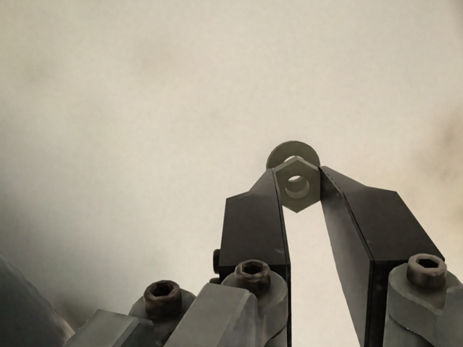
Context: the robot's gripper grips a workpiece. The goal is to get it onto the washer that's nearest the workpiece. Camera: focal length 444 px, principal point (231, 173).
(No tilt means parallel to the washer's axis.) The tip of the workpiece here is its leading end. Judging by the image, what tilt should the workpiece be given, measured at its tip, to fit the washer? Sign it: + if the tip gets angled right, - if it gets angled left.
-12°

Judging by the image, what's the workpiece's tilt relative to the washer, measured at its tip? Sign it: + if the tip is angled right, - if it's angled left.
12°

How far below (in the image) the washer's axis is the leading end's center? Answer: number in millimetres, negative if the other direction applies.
2.1

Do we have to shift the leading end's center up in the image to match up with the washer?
Yes

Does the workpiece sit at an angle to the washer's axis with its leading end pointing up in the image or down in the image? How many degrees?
Up, 4°

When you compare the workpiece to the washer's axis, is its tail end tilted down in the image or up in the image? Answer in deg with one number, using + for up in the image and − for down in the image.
-4

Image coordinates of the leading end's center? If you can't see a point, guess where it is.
(295, 181)

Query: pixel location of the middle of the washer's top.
(294, 168)

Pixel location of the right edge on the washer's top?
(321, 168)

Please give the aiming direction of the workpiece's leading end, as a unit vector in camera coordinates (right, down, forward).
[0.04, -0.28, 0.96]

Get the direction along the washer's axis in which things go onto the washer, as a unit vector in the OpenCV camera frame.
[-0.16, -0.21, 0.97]

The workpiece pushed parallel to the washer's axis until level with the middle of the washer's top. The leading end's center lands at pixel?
(288, 175)

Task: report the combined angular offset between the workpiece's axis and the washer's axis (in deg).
12°
